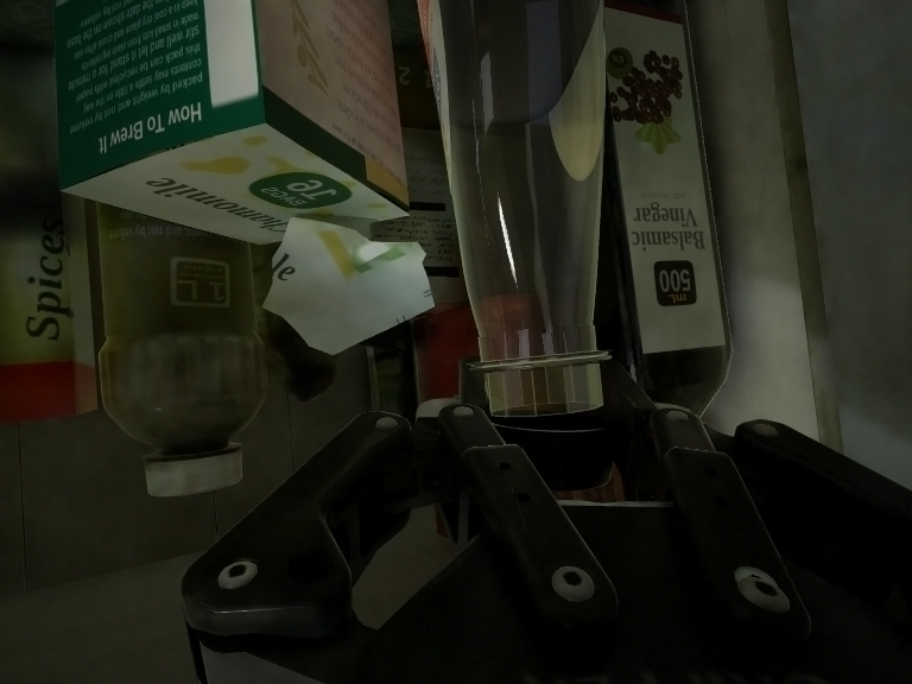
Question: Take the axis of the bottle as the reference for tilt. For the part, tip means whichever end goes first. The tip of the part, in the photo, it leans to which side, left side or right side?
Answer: right
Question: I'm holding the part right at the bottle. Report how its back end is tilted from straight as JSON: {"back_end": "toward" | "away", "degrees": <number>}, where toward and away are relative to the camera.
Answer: {"back_end": "away", "degrees": 2.1}
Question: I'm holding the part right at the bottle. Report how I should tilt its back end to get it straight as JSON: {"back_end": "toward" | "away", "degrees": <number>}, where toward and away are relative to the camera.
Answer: {"back_end": "toward", "degrees": 2.1}
